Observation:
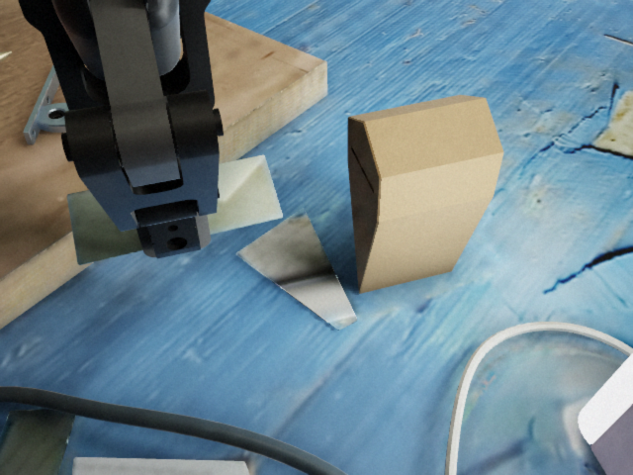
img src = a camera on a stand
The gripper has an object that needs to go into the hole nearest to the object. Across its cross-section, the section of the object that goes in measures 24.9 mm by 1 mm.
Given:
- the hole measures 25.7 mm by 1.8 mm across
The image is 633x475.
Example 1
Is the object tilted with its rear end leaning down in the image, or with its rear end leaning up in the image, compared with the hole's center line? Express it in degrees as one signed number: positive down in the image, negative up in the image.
0
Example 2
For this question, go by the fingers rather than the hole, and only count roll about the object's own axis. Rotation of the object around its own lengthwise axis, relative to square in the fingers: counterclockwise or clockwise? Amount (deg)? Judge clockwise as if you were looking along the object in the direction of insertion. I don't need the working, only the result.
22° clockwise
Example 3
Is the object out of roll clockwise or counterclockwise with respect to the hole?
clockwise
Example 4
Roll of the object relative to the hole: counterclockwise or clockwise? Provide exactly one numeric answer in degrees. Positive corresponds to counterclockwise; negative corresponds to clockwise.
-29
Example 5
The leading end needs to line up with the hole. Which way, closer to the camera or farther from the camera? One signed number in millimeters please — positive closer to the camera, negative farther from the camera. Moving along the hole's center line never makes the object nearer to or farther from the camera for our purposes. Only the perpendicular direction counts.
+3.6
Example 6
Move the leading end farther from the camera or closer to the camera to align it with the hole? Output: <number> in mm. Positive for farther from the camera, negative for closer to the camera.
-3.6
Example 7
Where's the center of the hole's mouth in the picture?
[362, 168]
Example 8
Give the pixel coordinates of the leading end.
[274, 185]
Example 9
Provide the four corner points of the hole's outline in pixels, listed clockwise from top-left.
[351, 144], [373, 190], [373, 193], [351, 148]
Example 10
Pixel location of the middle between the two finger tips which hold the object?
[168, 199]
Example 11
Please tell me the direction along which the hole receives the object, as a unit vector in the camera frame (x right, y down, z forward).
[0.96, -0.22, 0.16]
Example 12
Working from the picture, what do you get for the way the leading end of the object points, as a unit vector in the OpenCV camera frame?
[0.96, -0.22, 0.16]
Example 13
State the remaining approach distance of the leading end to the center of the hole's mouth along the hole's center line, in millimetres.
31.5 mm
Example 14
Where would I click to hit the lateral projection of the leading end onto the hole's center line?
[276, 186]
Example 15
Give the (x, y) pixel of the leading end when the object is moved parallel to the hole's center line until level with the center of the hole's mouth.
[359, 167]
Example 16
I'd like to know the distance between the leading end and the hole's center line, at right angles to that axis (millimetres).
3.6
